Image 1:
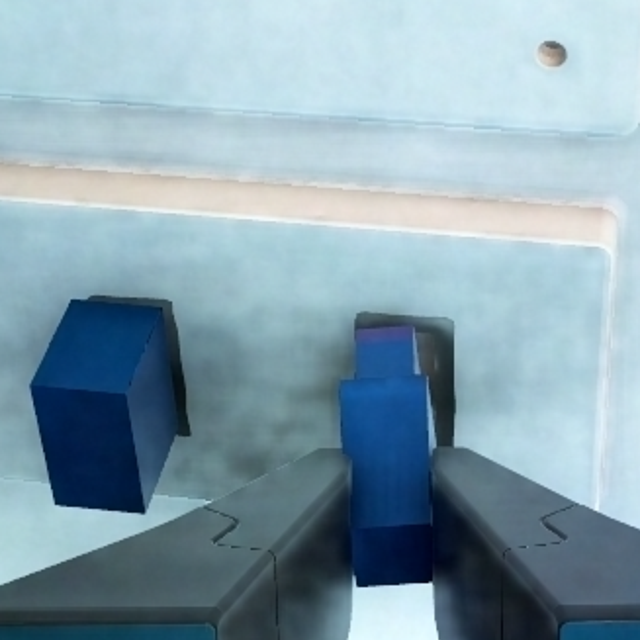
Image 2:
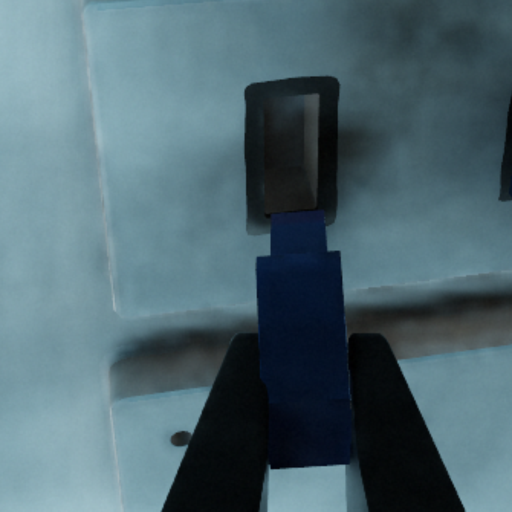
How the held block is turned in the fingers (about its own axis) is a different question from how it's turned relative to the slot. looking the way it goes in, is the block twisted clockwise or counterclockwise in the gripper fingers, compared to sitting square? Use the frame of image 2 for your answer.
counterclockwise

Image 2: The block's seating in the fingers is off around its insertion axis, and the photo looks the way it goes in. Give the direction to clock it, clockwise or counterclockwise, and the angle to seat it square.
clockwise, 6°

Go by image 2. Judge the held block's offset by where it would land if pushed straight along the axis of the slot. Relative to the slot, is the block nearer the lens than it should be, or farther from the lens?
Farther

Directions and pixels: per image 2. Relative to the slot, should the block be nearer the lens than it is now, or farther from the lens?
Nearer

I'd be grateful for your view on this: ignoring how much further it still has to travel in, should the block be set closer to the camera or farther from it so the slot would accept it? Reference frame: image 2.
closer

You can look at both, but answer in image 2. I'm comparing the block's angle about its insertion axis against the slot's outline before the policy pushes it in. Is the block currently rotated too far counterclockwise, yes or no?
Yes.

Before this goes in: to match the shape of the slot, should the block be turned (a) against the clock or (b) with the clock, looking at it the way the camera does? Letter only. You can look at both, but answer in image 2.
b

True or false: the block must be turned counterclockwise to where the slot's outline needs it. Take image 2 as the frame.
False

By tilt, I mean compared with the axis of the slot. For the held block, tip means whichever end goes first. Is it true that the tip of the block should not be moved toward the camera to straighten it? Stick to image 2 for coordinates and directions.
No

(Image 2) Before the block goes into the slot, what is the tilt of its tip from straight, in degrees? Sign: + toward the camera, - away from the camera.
-4°

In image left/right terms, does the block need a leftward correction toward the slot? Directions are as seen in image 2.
No

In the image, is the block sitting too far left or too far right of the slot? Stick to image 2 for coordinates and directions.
Left

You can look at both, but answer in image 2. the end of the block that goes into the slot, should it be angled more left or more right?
left

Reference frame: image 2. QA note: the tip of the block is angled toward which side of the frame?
Right
